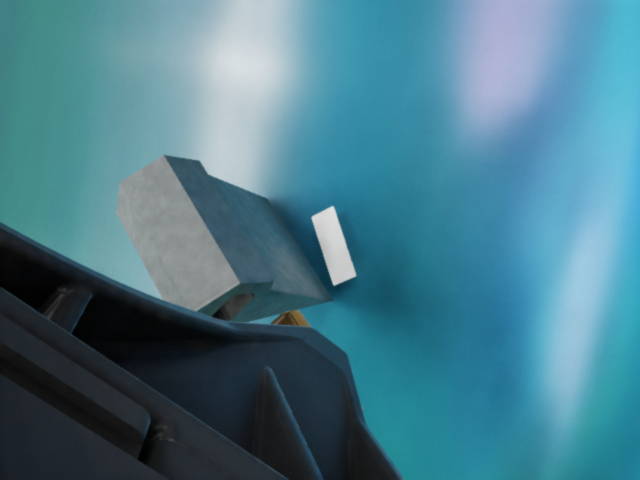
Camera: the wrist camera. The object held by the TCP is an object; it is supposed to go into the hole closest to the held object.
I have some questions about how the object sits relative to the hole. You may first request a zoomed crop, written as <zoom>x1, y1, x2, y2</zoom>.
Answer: <zoom>170, 210, 380, 420</zoom>
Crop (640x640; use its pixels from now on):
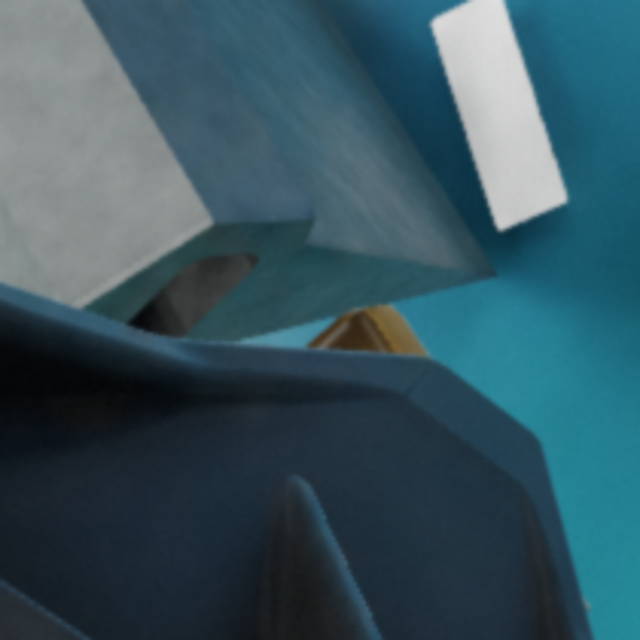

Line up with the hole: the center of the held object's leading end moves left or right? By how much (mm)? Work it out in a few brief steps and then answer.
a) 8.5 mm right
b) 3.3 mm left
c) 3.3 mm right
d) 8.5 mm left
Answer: Leading end at [330, 335], hole at [181, 304]
Gap along the axis ≈ 7.5 mm
Pushed straight in, it lands at [282, 256]
Its miss has a component of 111.3 px right
Scale that way ≈ 13.15 px/mm
Offset = 111.3 / 13.15 = 8.5 mm
Answer: d

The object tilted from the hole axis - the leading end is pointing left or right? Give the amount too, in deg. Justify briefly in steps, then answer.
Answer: Leading end at [330, 335]
10 mm back along its center line: [401, 443]
If it were straight, that would be at [396, 444]
The difference has a component of 5.0 px right
At about 13.46 px/mm, that's 5.0 / 13.46 = 0.4 mm
Its back end leans asin(0.4 / 10) = 2° that way, so its leading end points left
Answer: Left, 2°

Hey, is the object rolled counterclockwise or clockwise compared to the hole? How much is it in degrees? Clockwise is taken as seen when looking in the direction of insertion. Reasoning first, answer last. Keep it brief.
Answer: Across its leading end, its midline runs from [285, 373] to [376, 296]
Matched to the hole, that would run from [289, 373] to [372, 296]
So it's rolled about 6° clockwise
Answer: Clockwise, 6°

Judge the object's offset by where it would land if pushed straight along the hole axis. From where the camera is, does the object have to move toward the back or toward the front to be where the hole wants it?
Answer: front

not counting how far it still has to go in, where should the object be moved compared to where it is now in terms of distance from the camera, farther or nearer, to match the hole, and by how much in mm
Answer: nearer, 2.2 mm

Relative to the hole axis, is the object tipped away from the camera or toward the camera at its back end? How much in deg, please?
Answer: Away, 4°

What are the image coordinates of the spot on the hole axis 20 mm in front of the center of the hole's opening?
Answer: [311, 527]

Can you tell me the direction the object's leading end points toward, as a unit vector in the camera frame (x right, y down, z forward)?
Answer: [-0.55, -0.78, 0.30]

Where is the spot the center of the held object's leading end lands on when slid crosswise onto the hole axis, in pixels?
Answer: [229, 386]
